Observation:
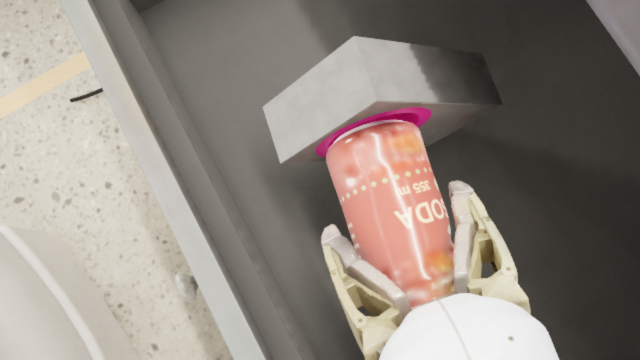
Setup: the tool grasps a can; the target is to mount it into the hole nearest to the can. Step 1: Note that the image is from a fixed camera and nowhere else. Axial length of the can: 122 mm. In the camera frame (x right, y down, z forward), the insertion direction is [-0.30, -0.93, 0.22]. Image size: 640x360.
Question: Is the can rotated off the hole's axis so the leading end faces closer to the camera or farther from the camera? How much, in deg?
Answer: 0°
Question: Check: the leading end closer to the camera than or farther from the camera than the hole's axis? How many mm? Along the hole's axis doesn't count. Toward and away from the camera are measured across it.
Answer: Can't tell exactly from this view: probably between 12 mm closer and 1 mm closer. I'd look again from closer, or from another side.
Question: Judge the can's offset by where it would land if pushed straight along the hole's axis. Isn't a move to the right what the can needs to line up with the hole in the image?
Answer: Yes
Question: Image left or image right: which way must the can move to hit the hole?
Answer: Image right
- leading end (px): x=368, y=133
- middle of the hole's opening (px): x=373, y=133
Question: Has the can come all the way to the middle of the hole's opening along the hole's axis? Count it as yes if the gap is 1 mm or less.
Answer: yes
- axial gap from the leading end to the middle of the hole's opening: 0 mm
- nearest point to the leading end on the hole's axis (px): x=373, y=133
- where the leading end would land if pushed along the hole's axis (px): x=368, y=133
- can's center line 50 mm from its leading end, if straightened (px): x=392, y=202
